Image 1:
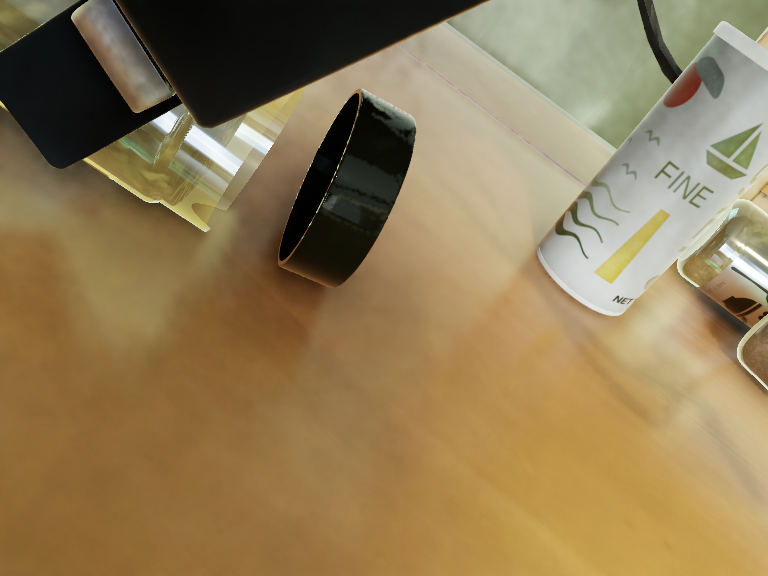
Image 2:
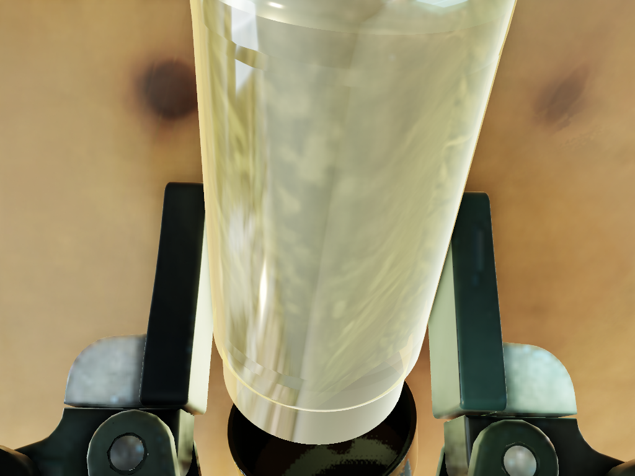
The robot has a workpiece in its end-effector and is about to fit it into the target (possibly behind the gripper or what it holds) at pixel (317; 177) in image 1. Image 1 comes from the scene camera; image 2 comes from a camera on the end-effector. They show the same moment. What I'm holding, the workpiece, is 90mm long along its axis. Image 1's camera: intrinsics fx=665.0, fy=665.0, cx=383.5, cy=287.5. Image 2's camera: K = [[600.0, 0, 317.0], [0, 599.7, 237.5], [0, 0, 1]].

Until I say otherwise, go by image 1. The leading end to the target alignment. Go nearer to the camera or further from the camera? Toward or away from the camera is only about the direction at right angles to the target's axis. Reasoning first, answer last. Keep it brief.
Image 1: leading end at [255, 158], target at [317, 177]
Image 2: leading end at [314, 363], target at [320, 413]
Let g be the gap along the axis, d the offset away from image 1's camera, and s the offset downward in image 1
s ≈ 2.1 mm
In image 1 it looks 14.1 mm out along the axis: 0.99 g + 0.14 d = 14.1
In image 2 it looks 0.6 mm across the axis (right is positive): 0.94 d - 0.33 s = 0.6
Solving: g = 14.0 mm, d = 1.4 mm
So: Nearer

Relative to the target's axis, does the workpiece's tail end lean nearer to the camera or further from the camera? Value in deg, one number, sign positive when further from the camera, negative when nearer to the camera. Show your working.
If it were straight, the workpiece would be seen about 87° from end-on
It's seen about 95° from end-on
Its tail end leans 95 - 87 = 8° further from the camera, so its leading end points nearer to the camera
So: 8

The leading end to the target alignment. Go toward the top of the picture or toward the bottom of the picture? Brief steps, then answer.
Leading end at [255, 158], target at [317, 177]
Gap along the axis ≈ 14.0 mm
Pushed straight in, it lands at [312, 185]
Its miss has a component of 9.3 px toward the bottom of the picture
Scale that way ≈ 4.4 px/mm
Offset = 9.3 / 4.4 = 2.1 mm
So: Up

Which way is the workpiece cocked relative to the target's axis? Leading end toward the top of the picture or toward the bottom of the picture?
Down
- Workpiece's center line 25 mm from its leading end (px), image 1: [158, 90]
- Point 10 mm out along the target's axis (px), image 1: [276, 158]
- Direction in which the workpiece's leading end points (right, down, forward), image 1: [0.81, 0.55, 0.18]
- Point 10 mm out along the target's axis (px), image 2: [315, 384]
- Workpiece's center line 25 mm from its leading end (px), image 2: [322, 282]
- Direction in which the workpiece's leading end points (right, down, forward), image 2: [-0.07, 0.76, 0.64]
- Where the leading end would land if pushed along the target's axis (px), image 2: [321, 404]
